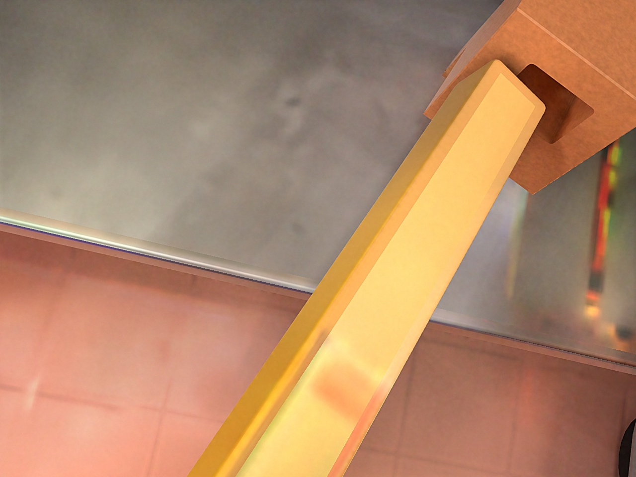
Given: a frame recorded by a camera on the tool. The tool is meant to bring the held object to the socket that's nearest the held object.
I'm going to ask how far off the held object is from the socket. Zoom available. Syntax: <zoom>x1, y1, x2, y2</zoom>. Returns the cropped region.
<zoom>256, 0, 636, 380</zoom>
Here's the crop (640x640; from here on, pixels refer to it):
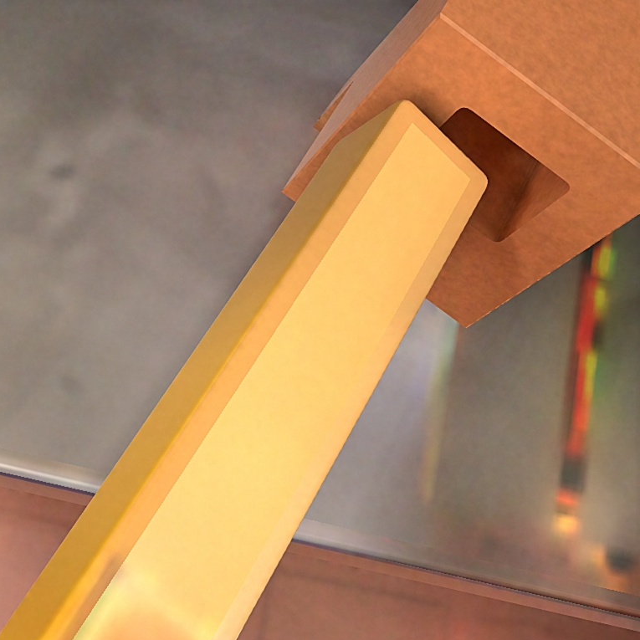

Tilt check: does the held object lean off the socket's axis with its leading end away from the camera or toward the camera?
toward

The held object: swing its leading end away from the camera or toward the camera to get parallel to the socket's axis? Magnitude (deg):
away, 5 degrees

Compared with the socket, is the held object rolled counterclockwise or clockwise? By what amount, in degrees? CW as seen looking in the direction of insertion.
clockwise, 9 degrees

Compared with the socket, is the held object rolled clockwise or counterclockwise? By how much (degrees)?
clockwise, 9 degrees

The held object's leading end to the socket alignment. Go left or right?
right

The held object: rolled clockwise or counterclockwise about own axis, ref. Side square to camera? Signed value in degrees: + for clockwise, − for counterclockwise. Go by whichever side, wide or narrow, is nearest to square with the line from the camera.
20

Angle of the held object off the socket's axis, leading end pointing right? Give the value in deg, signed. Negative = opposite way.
1

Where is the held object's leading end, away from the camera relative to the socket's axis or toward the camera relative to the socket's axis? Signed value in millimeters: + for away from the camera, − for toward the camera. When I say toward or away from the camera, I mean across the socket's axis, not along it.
-0.8
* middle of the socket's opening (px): (481, 178)
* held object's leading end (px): (413, 156)
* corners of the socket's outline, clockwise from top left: (396, 169), (463, 104), (574, 187), (496, 244)
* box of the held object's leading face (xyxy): [338, 92, 494, 214]
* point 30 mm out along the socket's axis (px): (426, 279)
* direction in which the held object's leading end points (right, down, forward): [0.53, -0.77, 0.37]
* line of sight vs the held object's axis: 50 degrees
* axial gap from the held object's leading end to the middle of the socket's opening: 3.7 mm
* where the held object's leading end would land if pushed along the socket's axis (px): (420, 145)
